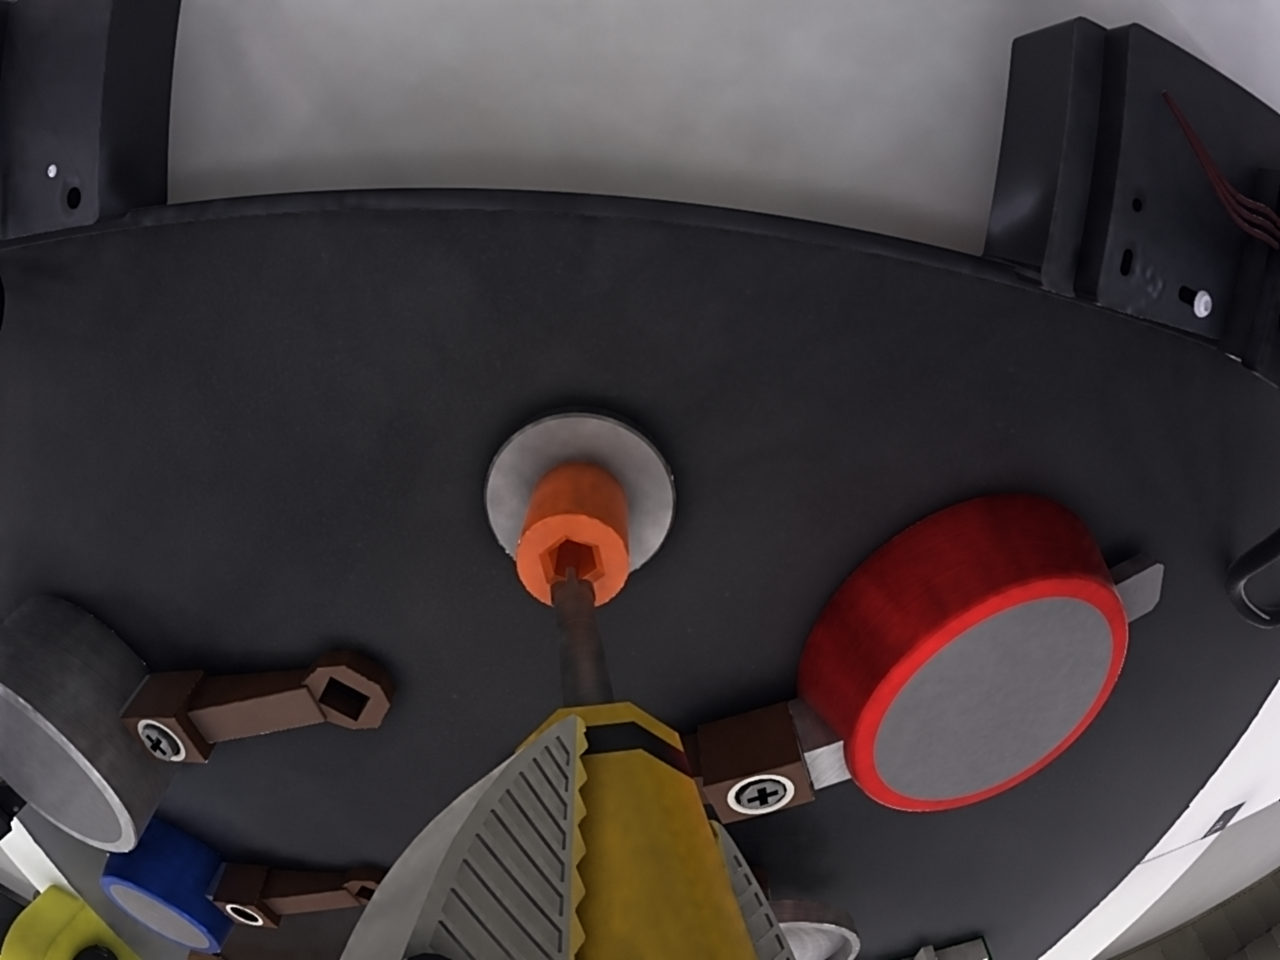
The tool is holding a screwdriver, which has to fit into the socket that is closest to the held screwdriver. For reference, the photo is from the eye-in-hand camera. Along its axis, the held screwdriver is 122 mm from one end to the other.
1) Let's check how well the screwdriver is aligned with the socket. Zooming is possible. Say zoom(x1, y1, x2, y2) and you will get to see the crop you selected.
zoom(430, 480, 620, 670)
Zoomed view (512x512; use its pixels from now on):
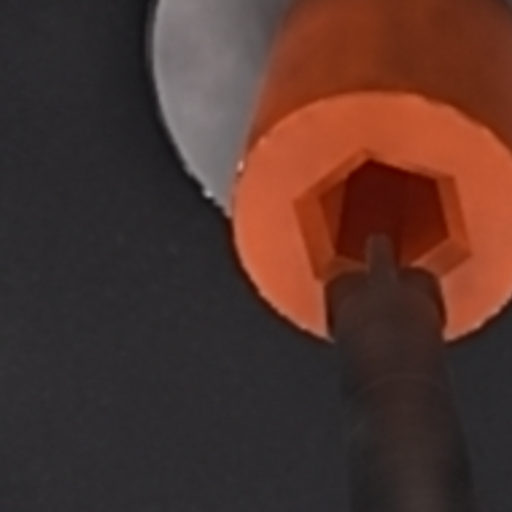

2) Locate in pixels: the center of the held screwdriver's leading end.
[380, 277]

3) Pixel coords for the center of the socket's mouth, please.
[382, 228]

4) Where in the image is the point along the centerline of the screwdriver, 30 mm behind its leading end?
[405, 452]

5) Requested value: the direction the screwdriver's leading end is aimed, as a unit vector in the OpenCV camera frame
[-0.16, -0.28, 0.95]

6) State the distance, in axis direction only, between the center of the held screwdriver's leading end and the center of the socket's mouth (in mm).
4.8 mm

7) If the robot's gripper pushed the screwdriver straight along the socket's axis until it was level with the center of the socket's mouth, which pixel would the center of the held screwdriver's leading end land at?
[383, 248]

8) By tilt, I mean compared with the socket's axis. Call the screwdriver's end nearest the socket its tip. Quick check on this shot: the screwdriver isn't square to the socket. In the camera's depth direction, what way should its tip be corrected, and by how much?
Toward the camera, 9°

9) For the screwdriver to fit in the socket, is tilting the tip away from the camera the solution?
No

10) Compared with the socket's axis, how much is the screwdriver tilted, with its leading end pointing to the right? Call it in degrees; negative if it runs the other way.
-6

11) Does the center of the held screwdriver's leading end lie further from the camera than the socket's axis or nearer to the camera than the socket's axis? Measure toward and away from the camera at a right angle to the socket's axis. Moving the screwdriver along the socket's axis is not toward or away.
further

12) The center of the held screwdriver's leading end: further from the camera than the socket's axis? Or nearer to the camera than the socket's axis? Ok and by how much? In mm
further, 2.1 mm

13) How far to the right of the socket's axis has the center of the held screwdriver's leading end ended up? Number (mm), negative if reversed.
0.3
